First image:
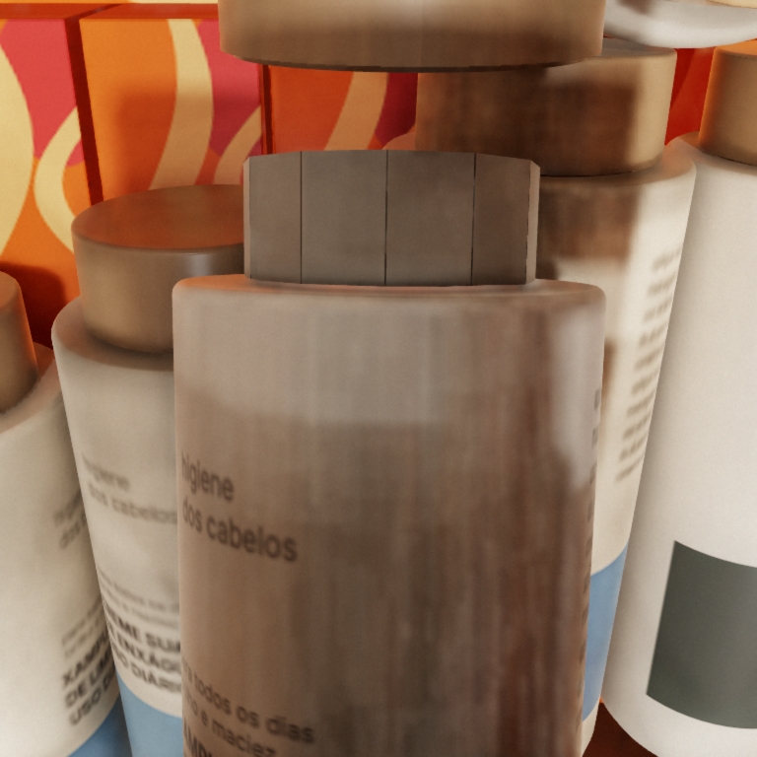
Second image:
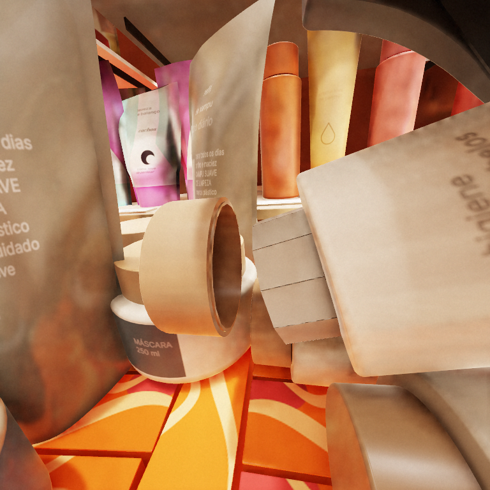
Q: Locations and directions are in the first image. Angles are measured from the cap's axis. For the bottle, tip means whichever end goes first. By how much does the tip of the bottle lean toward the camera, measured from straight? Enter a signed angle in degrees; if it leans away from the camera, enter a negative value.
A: -16°
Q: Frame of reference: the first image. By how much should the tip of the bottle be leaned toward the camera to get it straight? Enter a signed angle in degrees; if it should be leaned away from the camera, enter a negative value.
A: 16°
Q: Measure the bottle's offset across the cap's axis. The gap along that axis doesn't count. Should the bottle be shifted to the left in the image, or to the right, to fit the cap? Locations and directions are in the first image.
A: It should be shifted to the right.
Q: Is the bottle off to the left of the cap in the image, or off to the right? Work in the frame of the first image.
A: It's off to the left.
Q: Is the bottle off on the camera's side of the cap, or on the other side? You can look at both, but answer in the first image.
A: the other side
